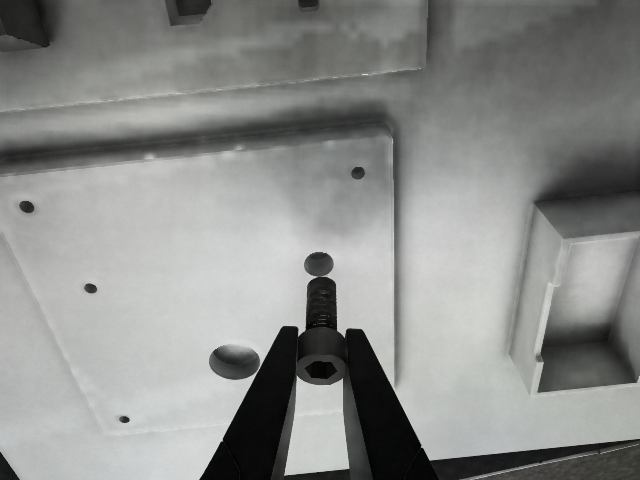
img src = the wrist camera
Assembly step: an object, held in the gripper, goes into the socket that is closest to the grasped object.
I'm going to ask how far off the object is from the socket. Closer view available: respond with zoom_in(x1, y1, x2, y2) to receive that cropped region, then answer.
zoom_in(220, 200, 410, 390)
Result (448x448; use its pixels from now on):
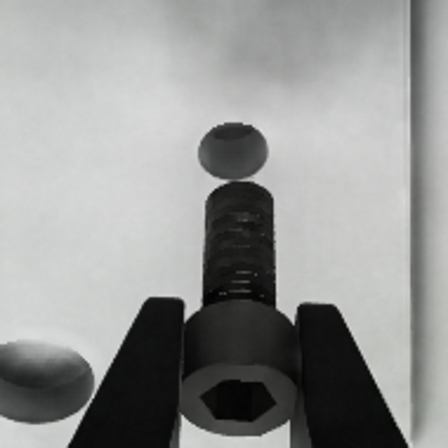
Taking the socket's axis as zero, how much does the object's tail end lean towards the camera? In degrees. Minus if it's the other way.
-6
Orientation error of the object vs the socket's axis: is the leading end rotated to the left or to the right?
Right
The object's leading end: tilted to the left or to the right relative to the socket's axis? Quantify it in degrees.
Right, 4°
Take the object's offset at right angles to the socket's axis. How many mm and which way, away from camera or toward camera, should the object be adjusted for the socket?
1.9 mm away from the camera.
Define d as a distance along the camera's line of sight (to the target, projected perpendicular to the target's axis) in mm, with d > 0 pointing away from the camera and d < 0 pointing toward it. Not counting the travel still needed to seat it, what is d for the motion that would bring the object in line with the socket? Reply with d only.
1.9
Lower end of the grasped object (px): (239, 202)
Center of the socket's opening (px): (233, 152)
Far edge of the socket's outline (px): (236, 180)
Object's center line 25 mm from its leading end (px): (238, 373)
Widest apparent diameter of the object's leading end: 69 px
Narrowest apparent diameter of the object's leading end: 49 px
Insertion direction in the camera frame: [-0.06, -0.55, 0.83]
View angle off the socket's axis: 36°
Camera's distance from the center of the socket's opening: 15.8 cm
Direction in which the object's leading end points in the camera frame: [0.01, -0.64, 0.77]
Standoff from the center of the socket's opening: 12.9 mm
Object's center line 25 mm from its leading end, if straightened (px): (254, 355)
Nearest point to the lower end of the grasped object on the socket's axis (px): (239, 215)
